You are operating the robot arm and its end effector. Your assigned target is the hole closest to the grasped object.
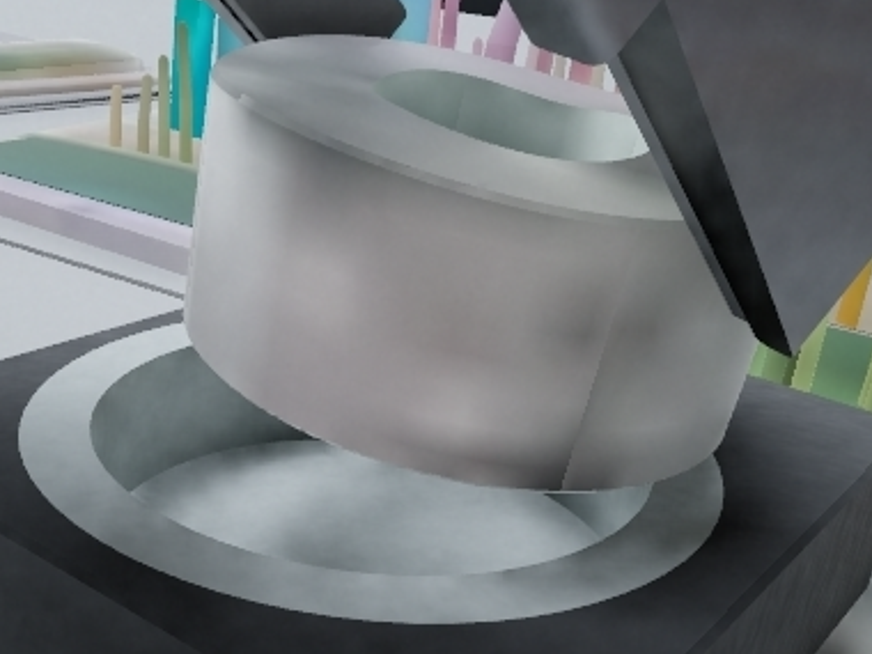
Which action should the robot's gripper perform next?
Tilt the grasped object's top 6 degrees left and 3 degrees away from the camera, pivoting on its bottom. Shift the grasped object 8.7 mm left and 6.0 mm toward the camera. Then push it straight in.
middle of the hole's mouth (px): (373, 426)
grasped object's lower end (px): (454, 349)
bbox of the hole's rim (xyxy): [89, 329, 652, 576]
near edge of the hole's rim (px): (346, 571)
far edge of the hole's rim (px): (390, 333)
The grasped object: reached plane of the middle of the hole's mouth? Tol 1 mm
no
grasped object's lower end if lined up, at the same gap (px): (380, 359)
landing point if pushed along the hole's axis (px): (446, 415)
